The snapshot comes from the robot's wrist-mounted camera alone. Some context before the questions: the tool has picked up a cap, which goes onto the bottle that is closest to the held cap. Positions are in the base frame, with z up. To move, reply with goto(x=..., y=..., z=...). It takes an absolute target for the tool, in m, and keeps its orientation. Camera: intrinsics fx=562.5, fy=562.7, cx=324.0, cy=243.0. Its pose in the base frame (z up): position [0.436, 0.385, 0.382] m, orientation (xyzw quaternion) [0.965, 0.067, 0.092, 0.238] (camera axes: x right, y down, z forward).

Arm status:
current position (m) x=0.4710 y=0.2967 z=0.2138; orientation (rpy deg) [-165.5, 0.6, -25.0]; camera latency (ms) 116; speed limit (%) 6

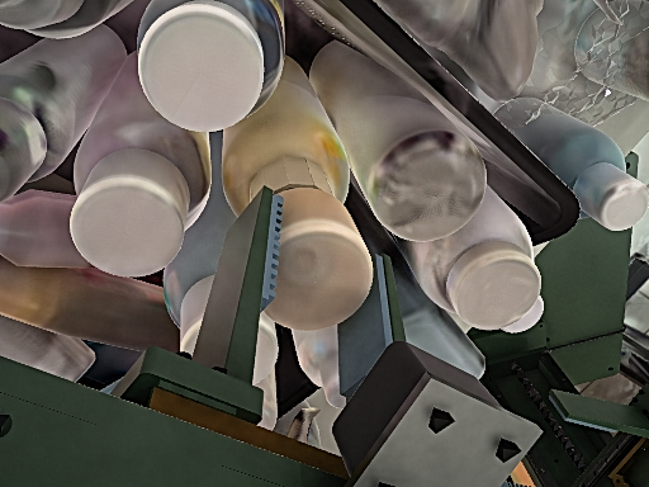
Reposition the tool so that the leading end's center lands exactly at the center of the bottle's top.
goto(x=0.4698, y=0.2998, z=0.2106)

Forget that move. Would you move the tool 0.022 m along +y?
goto(x=0.4710, y=0.3187, z=0.2138)
